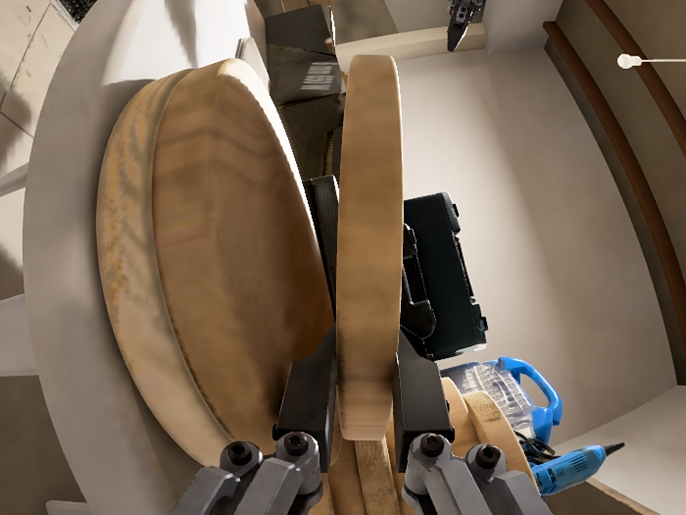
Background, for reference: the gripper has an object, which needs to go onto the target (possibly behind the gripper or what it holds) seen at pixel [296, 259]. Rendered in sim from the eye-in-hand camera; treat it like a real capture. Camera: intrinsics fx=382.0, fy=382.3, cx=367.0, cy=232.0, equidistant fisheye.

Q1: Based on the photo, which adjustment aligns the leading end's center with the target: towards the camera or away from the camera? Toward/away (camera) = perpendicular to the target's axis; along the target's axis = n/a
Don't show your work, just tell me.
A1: Towards

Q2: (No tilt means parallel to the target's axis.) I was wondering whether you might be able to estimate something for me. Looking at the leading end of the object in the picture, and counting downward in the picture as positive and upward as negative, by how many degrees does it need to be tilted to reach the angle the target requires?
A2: +15°

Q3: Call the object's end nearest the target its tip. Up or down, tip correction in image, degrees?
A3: Down 15°
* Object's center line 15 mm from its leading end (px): [376, 247]
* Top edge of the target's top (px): [260, 77]
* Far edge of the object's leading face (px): [354, 245]
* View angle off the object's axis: 88 deg
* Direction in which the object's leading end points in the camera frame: [-1.00, -0.03, -0.01]
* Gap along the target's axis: 26.9 mm
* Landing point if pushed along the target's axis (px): [303, 257]
